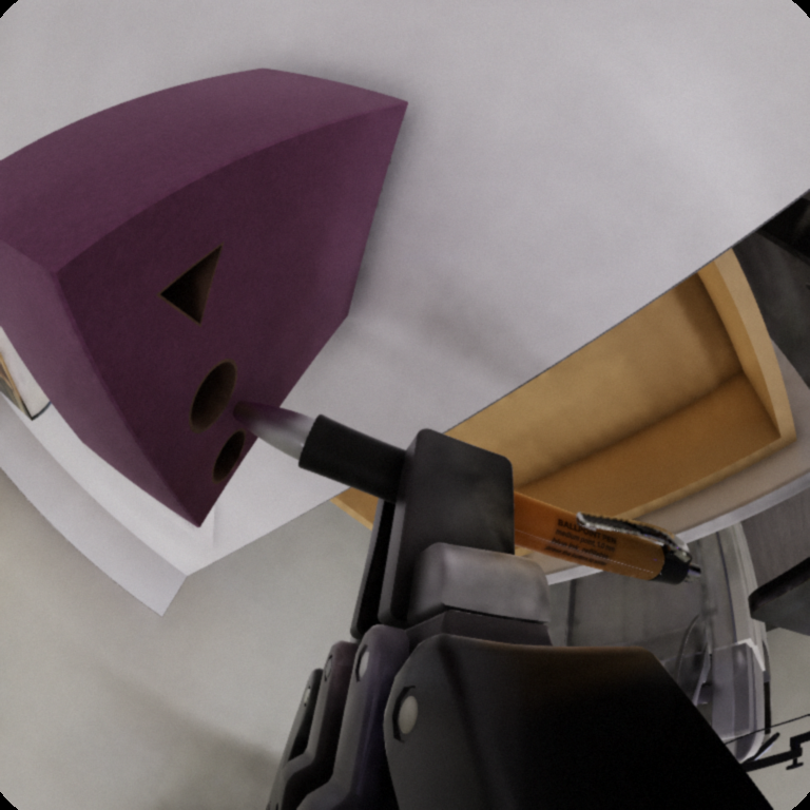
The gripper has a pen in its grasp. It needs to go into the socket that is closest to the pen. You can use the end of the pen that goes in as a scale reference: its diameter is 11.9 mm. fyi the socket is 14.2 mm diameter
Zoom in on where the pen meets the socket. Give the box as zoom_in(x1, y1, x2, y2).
zoom_in(70, 230, 400, 560)
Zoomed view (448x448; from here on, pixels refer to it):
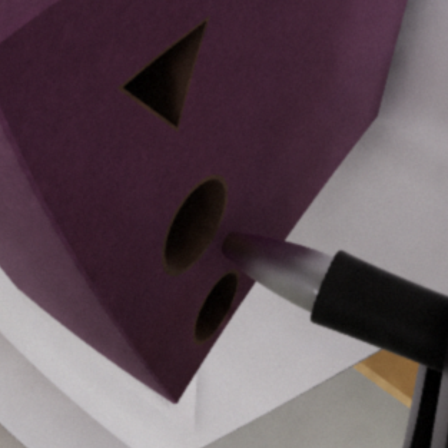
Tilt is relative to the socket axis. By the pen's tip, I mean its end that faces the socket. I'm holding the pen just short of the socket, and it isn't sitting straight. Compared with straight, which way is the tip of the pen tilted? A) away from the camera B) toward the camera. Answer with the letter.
B
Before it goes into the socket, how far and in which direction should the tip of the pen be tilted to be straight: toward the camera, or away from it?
4.7° away from the camera
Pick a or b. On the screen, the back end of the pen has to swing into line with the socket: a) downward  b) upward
a
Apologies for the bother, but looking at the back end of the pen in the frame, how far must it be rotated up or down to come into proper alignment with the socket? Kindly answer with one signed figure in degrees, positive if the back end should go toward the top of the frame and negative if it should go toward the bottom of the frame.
-4.7°
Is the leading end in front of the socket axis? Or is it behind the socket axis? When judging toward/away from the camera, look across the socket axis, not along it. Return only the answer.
behind
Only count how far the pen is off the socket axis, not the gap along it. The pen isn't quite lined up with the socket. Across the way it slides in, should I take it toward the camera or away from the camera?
toward
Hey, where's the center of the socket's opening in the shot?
(196, 225)
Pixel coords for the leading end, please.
(225, 242)
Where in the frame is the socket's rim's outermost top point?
(220, 181)
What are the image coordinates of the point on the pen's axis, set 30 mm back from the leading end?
(404, 318)
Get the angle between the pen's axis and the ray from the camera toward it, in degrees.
73.4 degrees
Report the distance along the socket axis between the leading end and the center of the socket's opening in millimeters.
2 mm
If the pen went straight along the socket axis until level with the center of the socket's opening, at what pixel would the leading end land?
(217, 237)
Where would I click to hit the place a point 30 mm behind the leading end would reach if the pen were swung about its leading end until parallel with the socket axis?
(398, 333)
